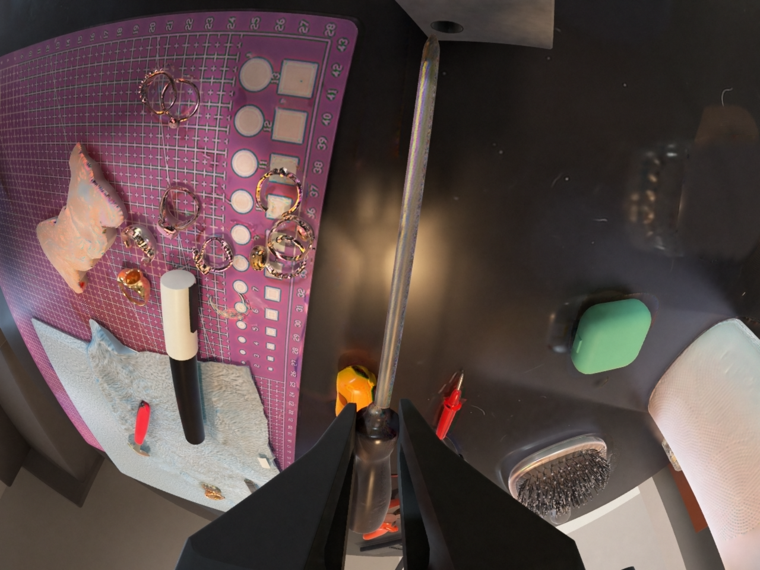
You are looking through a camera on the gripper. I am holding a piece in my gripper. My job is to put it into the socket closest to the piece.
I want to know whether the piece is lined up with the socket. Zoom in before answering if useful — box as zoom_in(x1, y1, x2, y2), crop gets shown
zoom_in(360, 0, 550, 190)
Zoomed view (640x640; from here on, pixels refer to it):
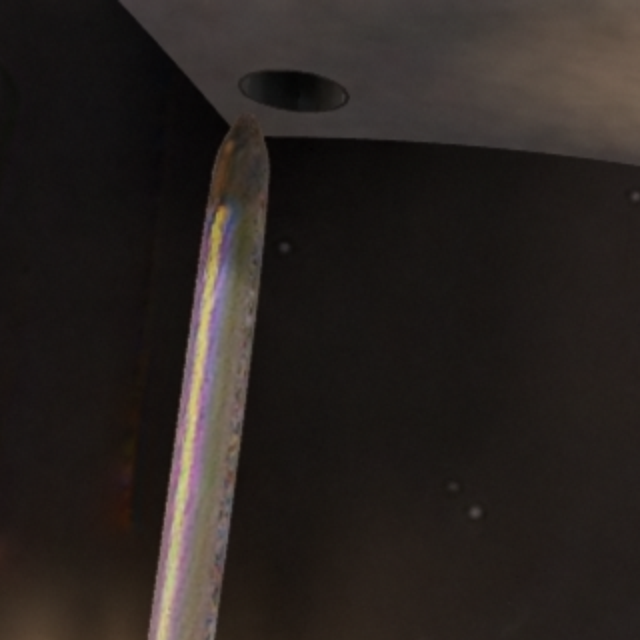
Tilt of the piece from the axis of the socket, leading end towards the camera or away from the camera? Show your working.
If it were straight, the piece would be seen about 66° from end-on
It's seen about 68° from end-on
Its rear end leans 68 - 66 = 2° away from the camera, so its leading end points towards the camera
Final answer: Towards
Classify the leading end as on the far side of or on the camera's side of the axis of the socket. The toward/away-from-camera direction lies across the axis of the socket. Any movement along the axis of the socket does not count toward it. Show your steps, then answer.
Leading end at [248, 113], socket at [293, 91]
Gap along the axis ≈ 4.8 mm
Pushed straight in, it lands at [254, 55]
Its miss has a component of 30.6 px towards the camera
Scale that way ≈ 5.55 px/mm
Offset = 30.6 / 5.55 = 5.5 mm
Final answer: Camera's side
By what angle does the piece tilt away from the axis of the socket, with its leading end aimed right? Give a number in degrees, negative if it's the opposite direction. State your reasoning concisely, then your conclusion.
Leading end at [248, 113]
30 mm back along its center line: [190, 521]
If it were straight, that would be at [202, 522]
The difference has a component of 12.1 px left
At about 14.92 px/mm, that's 12.1 / 14.92 = 0.8 mm
Its rear end leans asin(0.8 / 30) = 2° that way, so its leading end points right
Final answer: +2
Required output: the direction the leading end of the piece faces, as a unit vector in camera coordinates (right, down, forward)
[0.13, -0.92, -0.38]
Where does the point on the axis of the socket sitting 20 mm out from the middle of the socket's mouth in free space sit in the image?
[268, 334]
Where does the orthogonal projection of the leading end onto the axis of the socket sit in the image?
[288, 146]
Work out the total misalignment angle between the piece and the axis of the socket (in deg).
3
